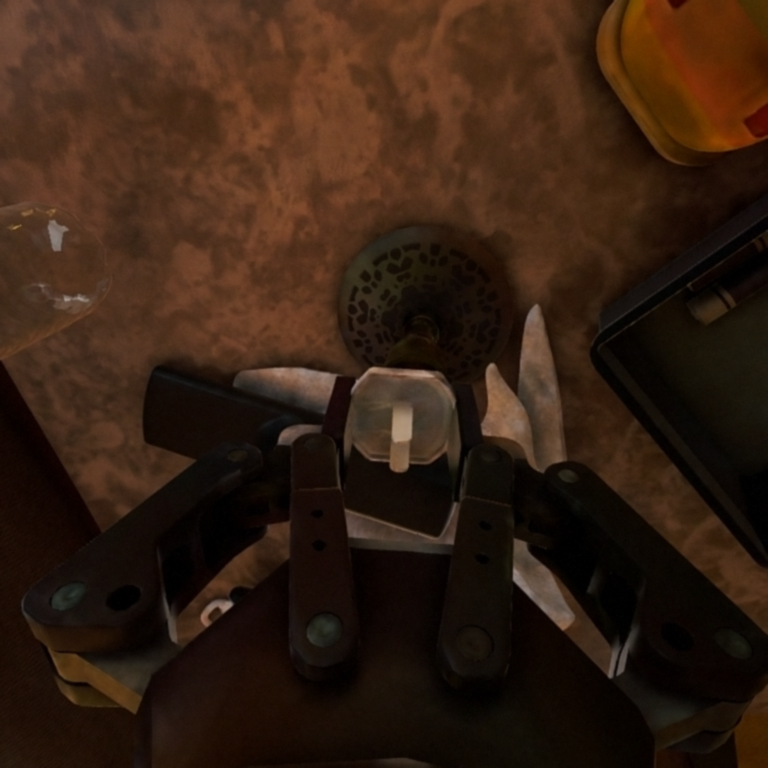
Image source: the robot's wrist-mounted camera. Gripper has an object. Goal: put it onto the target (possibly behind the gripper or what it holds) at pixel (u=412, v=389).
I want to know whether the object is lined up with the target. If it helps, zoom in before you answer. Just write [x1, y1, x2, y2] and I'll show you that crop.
[270, 280, 480, 490]
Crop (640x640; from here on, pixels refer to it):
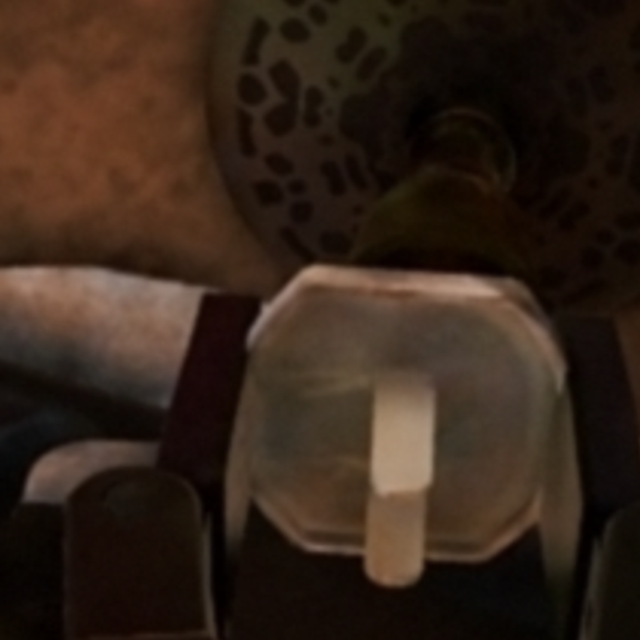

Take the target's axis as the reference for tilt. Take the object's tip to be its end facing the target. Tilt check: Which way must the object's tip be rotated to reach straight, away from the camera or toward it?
The tip must be rotated 12° away from the camera.

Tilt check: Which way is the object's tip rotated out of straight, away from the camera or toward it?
The tip is rotated 12° toward the camera.

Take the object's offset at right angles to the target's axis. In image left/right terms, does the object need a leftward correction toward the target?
No

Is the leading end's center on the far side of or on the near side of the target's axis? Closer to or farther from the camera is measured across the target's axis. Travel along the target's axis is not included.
Near side

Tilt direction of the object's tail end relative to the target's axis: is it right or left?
Right
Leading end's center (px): [402, 412]
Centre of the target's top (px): [434, 334]
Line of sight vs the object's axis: 43 degrees
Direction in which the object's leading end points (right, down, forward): [0.06, -0.63, 0.77]
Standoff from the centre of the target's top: 31.1 mm
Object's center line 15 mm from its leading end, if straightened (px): [389, 486]
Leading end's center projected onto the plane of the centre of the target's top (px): [424, 288]
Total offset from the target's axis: 6.7 mm
